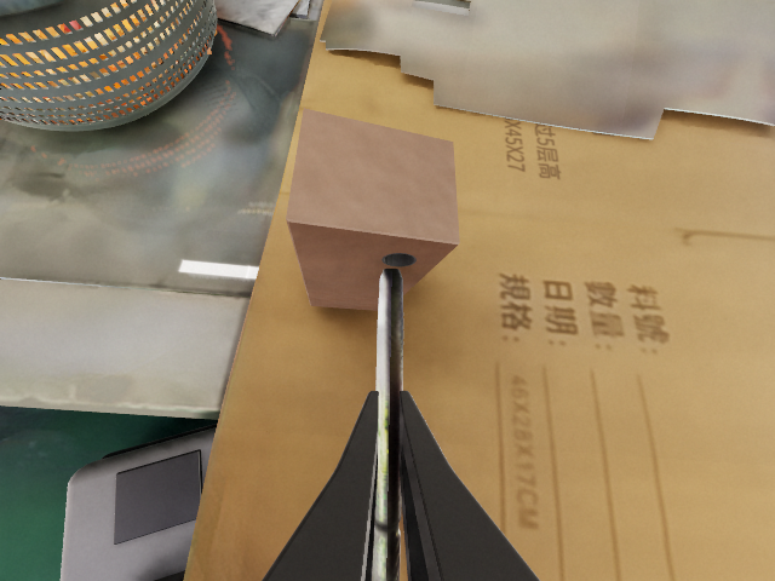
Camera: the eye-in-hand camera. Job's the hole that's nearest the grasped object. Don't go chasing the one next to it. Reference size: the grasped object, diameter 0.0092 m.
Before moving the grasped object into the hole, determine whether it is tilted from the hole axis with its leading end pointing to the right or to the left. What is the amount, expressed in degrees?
0°
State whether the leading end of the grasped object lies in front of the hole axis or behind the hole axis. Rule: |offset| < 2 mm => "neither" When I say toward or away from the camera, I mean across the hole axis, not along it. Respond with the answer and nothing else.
Behind
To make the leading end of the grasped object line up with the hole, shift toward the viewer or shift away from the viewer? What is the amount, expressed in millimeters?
4.3 mm toward
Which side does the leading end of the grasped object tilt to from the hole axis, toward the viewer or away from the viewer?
Toward
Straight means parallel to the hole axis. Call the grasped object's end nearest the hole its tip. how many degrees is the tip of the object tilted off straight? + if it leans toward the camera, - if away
+11°
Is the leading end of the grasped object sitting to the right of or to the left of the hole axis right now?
Left
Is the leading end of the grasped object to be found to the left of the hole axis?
Yes
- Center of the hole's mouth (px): [399, 260]
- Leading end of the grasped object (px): [391, 268]
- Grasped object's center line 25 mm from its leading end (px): [390, 338]
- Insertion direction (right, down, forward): [0.02, -0.96, 0.29]
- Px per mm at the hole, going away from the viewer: 1.2
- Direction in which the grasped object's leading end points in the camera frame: [0.02, -0.99, 0.10]
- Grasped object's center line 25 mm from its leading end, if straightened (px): [390, 338]
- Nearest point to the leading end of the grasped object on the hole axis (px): [399, 263]
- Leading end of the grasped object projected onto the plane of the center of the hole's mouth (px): [391, 265]
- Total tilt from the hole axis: 11°
